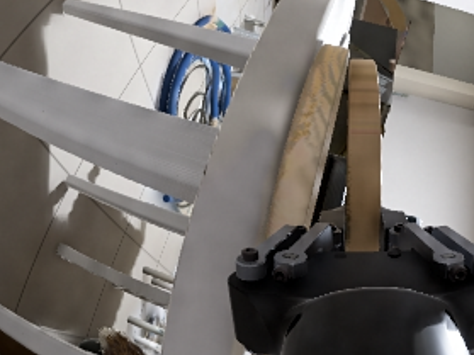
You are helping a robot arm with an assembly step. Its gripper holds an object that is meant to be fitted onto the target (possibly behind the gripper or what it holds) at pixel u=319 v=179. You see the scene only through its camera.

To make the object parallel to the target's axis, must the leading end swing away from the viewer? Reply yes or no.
No
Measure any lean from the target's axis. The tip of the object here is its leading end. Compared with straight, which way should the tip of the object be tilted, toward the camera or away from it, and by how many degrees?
Toward the camera, 3.4°
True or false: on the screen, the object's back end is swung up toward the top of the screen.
True
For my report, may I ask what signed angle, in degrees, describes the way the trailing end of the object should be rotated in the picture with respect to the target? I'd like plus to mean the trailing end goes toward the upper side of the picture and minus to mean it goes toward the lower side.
-11.9°
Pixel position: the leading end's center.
(346, 187)
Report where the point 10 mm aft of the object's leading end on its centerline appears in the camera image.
(359, 187)
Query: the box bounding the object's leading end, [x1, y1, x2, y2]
[344, 60, 349, 315]
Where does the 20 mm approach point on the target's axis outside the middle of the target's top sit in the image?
(344, 185)
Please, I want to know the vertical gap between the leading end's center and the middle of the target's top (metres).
0.0228
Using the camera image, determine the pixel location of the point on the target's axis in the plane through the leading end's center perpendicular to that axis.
(348, 185)
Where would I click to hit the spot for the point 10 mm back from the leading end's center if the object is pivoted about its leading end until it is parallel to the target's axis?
(359, 190)
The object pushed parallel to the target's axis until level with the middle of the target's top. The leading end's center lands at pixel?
(319, 181)
